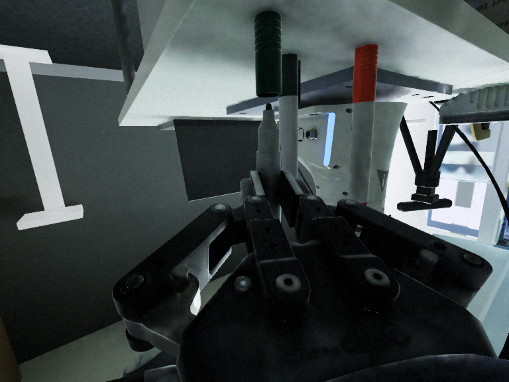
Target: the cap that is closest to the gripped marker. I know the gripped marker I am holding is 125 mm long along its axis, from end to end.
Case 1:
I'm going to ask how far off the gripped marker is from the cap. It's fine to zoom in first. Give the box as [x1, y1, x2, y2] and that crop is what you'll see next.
[220, 70, 320, 170]
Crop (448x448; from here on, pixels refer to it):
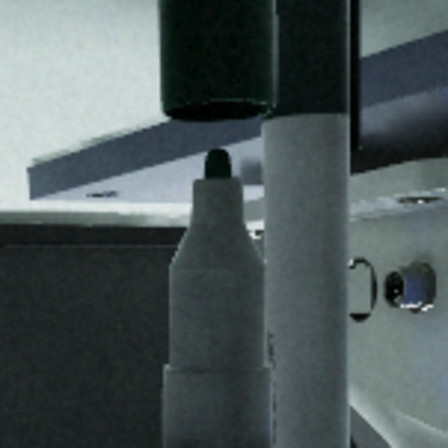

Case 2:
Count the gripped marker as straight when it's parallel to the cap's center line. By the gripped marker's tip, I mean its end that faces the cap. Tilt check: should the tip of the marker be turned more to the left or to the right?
left

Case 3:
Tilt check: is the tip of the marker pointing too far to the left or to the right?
right

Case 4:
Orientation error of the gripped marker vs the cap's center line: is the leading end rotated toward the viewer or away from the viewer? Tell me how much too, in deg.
Toward, 3 deg

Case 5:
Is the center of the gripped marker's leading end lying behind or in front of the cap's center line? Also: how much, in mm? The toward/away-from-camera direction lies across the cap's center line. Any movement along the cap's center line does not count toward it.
Unclear from this view: somewhere between 1.0 mm in front and 9.0 mm behind. I'd look again from closer, or from another side.
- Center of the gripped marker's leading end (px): [217, 148]
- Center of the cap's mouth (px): [218, 110]
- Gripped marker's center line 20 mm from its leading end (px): [218, 295]
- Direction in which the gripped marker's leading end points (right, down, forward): [-0.02, -0.96, -0.28]
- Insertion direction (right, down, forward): [-0.05, -0.97, -0.22]
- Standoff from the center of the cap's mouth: 4.9 mm
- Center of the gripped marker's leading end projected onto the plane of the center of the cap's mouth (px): [216, 111]
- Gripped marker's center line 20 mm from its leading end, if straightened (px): [222, 295]
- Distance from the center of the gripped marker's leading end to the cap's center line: 0.6 mm
